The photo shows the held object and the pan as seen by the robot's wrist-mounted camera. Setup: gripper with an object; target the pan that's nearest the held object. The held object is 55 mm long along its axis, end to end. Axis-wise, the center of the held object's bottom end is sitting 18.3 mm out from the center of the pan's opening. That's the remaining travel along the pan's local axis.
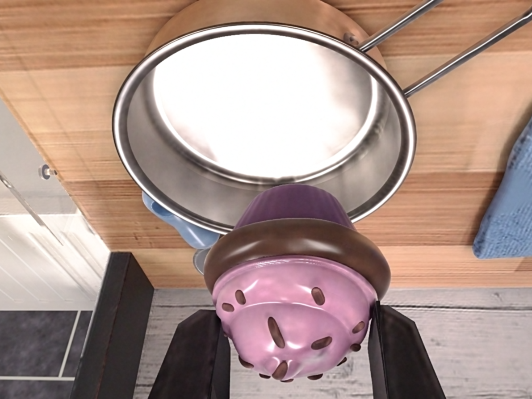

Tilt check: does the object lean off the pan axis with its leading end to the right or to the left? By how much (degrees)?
0°
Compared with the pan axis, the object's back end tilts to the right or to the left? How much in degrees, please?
0°
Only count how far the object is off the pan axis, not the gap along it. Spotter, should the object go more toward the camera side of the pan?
Yes
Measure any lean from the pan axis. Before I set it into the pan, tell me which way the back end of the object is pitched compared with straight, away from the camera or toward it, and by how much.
Toward the camera by 3°
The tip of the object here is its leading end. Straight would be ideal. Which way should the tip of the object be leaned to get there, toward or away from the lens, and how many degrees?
Toward the lens, 3°
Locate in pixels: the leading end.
[294, 213]
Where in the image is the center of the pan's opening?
[260, 159]
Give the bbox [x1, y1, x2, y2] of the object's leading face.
[246, 180, 342, 240]
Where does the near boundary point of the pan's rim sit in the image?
[259, 34]
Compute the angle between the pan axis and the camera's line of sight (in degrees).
48
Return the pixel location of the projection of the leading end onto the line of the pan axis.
[258, 202]
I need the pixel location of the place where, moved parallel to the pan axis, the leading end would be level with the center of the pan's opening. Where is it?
[294, 169]
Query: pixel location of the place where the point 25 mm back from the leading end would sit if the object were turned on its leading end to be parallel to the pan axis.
[293, 283]
